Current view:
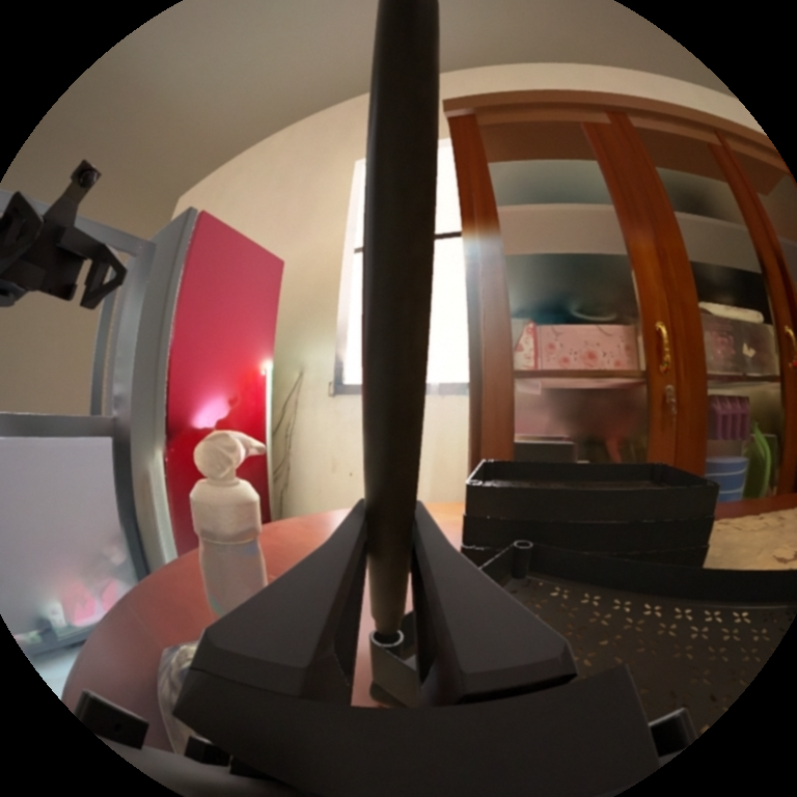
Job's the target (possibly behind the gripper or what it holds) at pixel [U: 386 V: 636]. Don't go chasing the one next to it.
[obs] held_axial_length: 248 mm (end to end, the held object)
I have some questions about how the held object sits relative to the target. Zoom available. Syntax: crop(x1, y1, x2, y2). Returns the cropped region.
crop(340, 560, 460, 680)
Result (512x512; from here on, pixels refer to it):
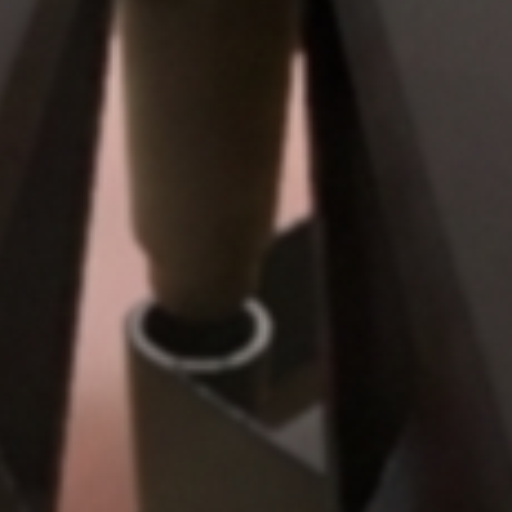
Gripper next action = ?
Tilt the held object's top 26 deg away from the viewer, pivoting on its leading end. Shift the held object 3 mm toward the viewer. Then push it straight in.
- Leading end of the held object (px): [202, 277]
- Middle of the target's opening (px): [199, 325]
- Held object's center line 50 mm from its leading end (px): [207, 70]
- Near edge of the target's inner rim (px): [198, 361]
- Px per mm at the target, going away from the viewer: 4.9
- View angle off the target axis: 49 deg
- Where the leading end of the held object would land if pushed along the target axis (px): [201, 312]
